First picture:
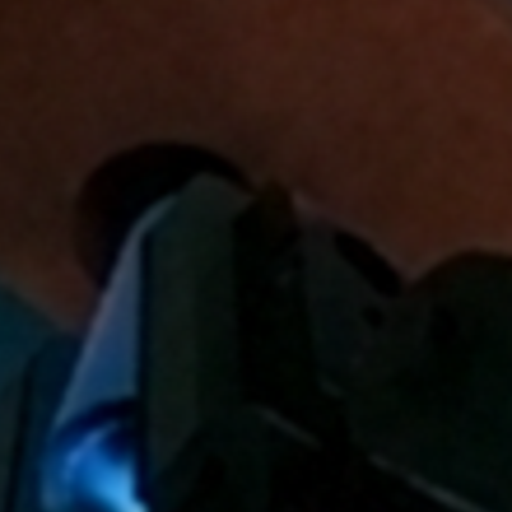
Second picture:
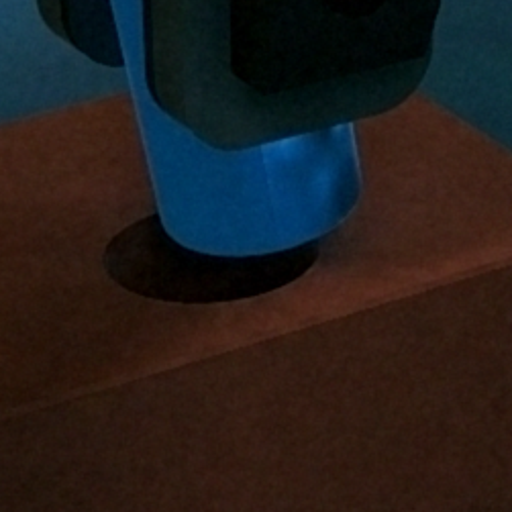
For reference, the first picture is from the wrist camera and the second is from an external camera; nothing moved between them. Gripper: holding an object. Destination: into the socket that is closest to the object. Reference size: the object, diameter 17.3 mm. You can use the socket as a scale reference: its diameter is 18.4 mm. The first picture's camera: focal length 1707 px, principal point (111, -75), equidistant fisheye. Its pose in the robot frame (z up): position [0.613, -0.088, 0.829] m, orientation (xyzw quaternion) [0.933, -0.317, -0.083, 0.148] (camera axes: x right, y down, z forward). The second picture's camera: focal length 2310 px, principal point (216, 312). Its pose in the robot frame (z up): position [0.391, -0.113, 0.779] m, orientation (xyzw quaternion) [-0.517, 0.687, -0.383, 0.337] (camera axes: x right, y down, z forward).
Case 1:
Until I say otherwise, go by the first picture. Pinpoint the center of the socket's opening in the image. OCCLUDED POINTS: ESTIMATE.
(167, 230)
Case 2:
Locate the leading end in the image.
(216, 272)
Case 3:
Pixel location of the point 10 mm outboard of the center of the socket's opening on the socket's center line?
(164, 285)
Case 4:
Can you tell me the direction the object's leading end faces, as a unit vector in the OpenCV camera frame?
[0.18, -0.25, 0.95]
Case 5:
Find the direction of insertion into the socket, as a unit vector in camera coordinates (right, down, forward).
[0.06, -0.33, 0.94]
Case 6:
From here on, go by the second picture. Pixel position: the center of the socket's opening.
(211, 251)
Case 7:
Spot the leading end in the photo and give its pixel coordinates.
(261, 203)
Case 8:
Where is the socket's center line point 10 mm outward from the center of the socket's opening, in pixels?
(203, 143)
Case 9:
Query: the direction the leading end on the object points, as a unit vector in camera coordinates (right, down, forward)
[0.18, 0.82, 0.54]
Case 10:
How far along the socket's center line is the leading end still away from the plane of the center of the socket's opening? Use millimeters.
2.7 mm
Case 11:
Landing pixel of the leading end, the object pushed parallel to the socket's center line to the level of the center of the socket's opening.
(263, 231)
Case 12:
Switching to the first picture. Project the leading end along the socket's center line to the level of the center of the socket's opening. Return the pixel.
(216, 257)
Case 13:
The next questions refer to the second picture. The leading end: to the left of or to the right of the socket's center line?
right
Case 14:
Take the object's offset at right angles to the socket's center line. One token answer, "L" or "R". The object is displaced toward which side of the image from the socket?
R
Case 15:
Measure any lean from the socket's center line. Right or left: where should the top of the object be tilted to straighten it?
right
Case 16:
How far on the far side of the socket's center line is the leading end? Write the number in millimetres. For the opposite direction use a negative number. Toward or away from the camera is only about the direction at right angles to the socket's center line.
3.0
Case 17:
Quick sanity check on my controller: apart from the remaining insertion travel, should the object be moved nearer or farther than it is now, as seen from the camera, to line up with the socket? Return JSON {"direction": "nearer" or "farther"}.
{"direction": "nearer"}
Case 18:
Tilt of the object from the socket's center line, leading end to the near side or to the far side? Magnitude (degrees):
far side, 4°
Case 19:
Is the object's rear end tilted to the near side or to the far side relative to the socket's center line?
near side
